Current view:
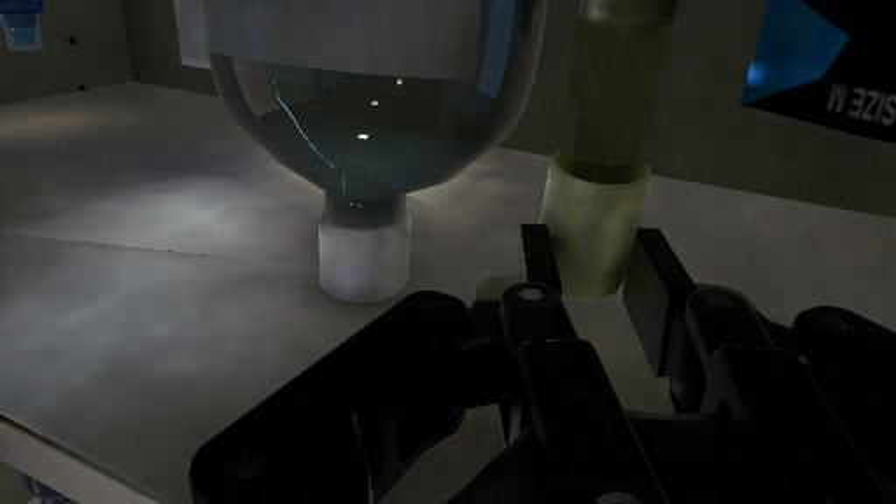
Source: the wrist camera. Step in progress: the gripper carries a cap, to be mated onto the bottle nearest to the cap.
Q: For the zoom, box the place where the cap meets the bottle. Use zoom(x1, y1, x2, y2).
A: zoom(480, 130, 710, 360)
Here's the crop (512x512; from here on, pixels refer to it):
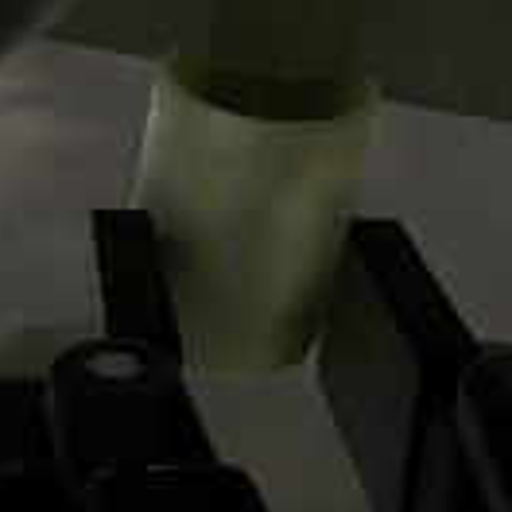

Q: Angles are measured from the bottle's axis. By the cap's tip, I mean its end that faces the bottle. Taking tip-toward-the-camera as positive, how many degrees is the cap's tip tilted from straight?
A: 9 degrees

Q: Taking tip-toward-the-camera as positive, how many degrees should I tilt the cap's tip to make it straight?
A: -9 degrees

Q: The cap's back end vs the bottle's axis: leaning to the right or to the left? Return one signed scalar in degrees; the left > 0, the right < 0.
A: 2

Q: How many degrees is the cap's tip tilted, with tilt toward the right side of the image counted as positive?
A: 2°

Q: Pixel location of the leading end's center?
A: (270, 74)

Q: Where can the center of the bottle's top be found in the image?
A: (273, 52)

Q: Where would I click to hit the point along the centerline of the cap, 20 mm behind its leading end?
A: (241, 226)

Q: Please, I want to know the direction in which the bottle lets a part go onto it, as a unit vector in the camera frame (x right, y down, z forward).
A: [0.05, -0.90, -0.43]

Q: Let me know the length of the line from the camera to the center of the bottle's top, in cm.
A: 16.2 cm

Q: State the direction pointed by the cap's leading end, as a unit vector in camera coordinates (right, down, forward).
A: [0.04, -0.82, -0.57]

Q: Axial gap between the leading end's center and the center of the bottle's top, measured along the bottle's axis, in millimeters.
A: 2.7 mm

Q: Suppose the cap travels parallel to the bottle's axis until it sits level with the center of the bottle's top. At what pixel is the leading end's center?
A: (273, 51)
